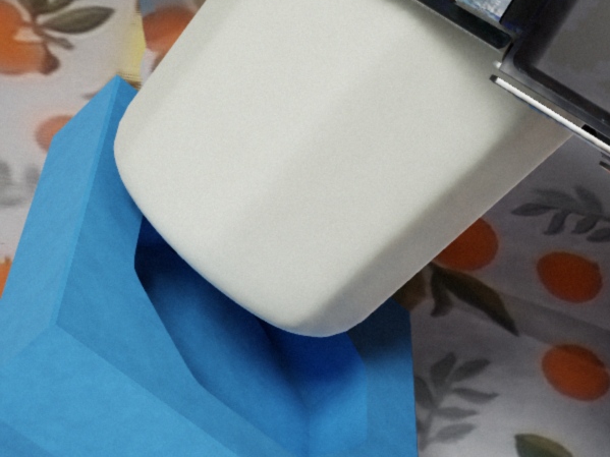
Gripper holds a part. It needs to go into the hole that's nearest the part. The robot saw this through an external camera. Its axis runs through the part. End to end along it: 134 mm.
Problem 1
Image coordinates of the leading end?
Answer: [222, 237]
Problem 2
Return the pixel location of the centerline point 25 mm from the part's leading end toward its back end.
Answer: [297, 156]
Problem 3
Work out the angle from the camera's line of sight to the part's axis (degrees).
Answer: 73.0
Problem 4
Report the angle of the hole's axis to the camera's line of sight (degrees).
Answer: 62.0
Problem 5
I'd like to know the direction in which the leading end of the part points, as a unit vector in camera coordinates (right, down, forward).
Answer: [-0.66, 0.71, 0.24]
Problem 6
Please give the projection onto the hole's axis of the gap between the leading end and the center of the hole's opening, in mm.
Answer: 6.0
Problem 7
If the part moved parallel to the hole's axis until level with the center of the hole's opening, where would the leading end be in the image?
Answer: [204, 253]
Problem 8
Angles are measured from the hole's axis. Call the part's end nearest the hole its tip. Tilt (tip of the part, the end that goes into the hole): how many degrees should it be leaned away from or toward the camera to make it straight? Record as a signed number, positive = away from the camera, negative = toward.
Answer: 9.7°
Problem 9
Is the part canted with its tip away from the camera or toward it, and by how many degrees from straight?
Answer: Tip toward the camera, 9.7°
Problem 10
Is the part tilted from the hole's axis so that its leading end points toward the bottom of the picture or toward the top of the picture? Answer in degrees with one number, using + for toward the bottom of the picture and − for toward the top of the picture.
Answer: +6.4
